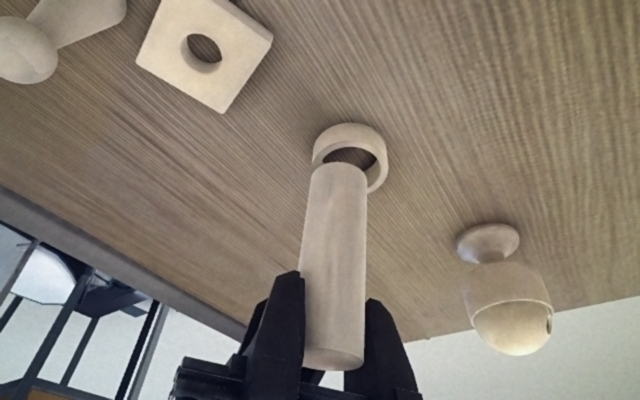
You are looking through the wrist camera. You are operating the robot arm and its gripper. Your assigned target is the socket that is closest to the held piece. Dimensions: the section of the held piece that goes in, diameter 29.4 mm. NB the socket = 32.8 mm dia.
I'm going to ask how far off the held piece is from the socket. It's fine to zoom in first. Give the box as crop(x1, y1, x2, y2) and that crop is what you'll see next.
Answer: crop(210, 80, 530, 400)
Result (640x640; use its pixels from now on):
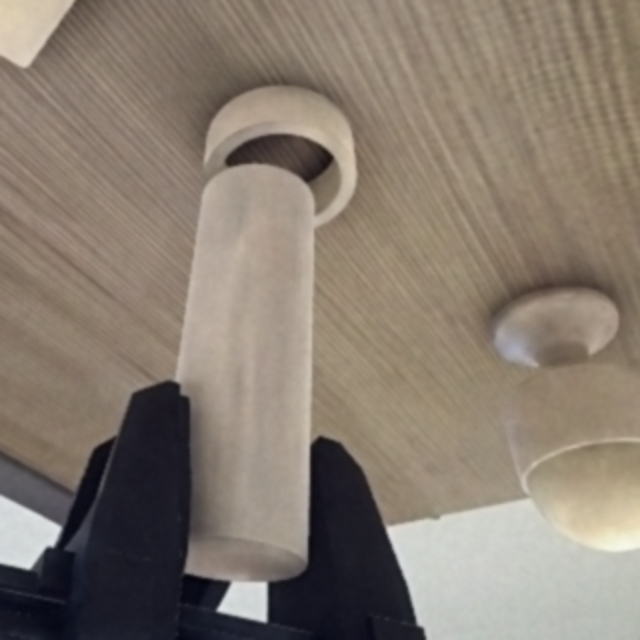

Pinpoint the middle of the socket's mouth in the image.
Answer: (279, 182)

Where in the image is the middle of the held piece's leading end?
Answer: (258, 200)

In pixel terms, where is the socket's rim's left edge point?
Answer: (218, 183)

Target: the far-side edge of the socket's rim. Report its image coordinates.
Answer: (278, 225)

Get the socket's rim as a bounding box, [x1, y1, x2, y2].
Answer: [218, 134, 341, 225]

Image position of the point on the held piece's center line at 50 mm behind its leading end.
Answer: (244, 370)

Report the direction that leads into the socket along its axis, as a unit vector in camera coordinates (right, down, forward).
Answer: [0.04, -0.73, 0.68]

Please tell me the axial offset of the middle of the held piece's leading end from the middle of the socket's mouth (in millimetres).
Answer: 7 mm

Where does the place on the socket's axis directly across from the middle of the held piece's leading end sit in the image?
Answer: (279, 200)

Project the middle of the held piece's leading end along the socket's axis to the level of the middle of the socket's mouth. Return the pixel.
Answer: (258, 183)

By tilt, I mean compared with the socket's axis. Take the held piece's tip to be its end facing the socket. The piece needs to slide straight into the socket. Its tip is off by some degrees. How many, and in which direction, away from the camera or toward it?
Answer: 4.9 degrees, toward the camera.

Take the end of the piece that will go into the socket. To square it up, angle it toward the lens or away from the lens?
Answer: Away from the lens

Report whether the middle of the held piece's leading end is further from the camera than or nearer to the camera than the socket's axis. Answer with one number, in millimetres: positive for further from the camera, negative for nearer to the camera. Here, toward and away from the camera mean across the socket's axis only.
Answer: 0

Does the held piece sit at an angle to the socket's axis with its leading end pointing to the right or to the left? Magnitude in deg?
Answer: Right, 3.1°

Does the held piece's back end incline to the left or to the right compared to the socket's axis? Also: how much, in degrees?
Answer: Left, 3.1°
